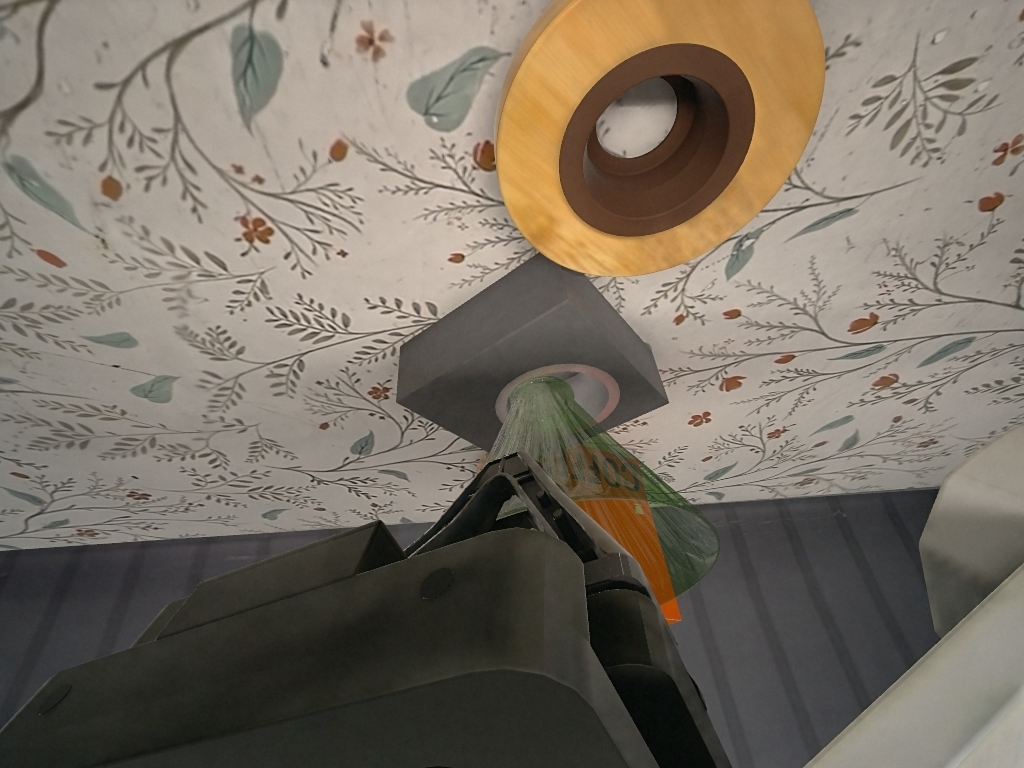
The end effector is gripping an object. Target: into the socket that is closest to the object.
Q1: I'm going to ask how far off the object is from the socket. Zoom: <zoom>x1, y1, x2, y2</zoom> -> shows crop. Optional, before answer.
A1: <zoom>400, 260, 690, 550</zoom>
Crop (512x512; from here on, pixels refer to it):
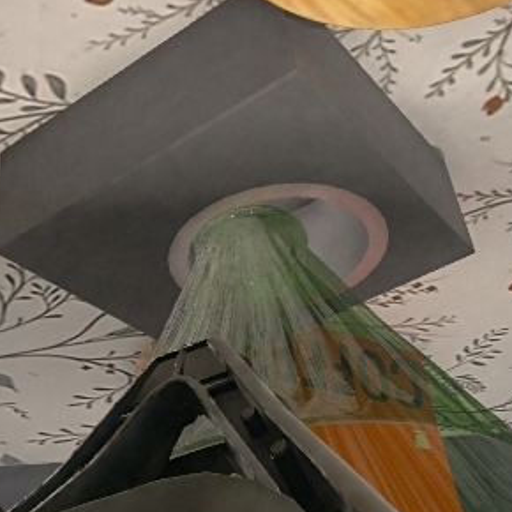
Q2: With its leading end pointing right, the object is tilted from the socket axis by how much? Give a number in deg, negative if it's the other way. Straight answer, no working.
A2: -1
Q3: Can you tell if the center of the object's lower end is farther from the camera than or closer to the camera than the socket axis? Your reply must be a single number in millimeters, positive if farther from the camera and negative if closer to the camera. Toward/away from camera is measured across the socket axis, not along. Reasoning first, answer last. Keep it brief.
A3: Leading end at (248, 244), socket at (278, 254)
Gap along the axis ≈ 12.6 mm
Pushed straight in, it lands at (242, 205)
Its miss has a component of 53.3 px closer to the camera
Scale that way ≈ 2.17 px/mm
Offset = 53.3 / 2.17 = 24.6 mm
So: -24.6
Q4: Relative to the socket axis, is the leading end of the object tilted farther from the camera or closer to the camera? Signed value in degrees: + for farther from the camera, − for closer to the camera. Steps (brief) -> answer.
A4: If it were straight, the object would be seen about 55° from end-on
It's seen about 47° from end-on
Its tail end leans 55 - 47 = 8° closer to the camera, so its leading end points farther from the camera
So: 8
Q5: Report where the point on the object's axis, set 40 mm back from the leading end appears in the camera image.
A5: (271, 376)
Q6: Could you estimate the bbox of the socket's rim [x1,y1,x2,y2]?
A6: [188, 196, 368, 303]
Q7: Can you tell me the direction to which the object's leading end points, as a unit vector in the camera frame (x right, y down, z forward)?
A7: [-0.08, -0.70, 0.71]
